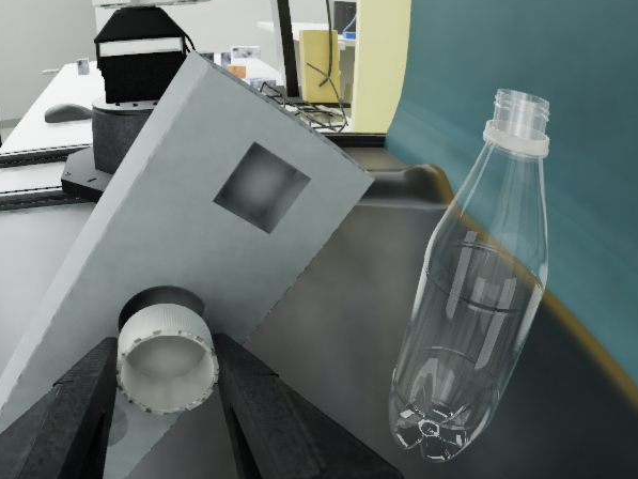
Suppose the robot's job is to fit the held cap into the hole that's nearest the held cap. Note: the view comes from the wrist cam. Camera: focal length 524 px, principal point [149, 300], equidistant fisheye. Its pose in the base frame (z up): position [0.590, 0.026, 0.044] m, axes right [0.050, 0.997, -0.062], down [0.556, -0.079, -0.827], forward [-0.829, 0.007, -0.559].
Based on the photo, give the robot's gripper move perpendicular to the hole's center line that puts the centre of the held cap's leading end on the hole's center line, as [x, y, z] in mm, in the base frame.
[0.0, 0.5, 0.1]

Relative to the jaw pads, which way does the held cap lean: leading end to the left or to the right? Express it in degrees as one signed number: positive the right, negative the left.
-2

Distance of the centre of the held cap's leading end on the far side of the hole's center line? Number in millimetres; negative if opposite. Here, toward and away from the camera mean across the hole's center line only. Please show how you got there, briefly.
Leading end at [164, 342], hole at [164, 324]
Gap along the axis ≈ 9.3 mm
Pushed straight in, it lands at [162, 324]
Its miss has a component of 0.2 px further from the camera
Scale that way ≈ 2.39 px/mm
Offset = 0.2 / 2.39 = 0.1 mm
=> 0.1

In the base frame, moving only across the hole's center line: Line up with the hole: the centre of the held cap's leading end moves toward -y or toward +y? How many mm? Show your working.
Move to the right ≈ 0.5 mm, along [0.00, 1.00, 0.05]
Move further from the camera ≈ -0.1 mm, along [0.00, 0.05, -1.00]
y: 0.5 × 1.0 + -0.1 × 0.05 = 0.5 mm
=> +y, 0.5 mm

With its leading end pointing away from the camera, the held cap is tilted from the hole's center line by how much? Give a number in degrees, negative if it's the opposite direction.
6

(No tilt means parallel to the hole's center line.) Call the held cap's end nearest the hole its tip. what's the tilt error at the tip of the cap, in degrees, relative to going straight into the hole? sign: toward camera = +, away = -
-6°

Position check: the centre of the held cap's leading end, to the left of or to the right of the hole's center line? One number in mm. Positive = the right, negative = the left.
-0.5

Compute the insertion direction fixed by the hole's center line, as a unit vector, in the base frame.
[-1.00, 0.00, 0.00]

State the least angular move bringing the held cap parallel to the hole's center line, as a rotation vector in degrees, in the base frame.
[0, 6, 1]

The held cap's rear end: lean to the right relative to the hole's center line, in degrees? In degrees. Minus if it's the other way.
-1

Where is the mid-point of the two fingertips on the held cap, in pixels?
[165, 341]

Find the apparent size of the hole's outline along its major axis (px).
92 px

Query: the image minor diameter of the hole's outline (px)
73 px

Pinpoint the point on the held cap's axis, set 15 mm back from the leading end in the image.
[167, 369]

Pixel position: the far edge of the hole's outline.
[168, 359]

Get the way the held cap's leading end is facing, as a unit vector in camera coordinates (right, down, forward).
[-0.03, -0.47, 0.88]

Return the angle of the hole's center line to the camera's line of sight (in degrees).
37°

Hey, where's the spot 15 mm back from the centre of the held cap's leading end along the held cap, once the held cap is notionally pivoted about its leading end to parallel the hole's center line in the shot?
[168, 373]
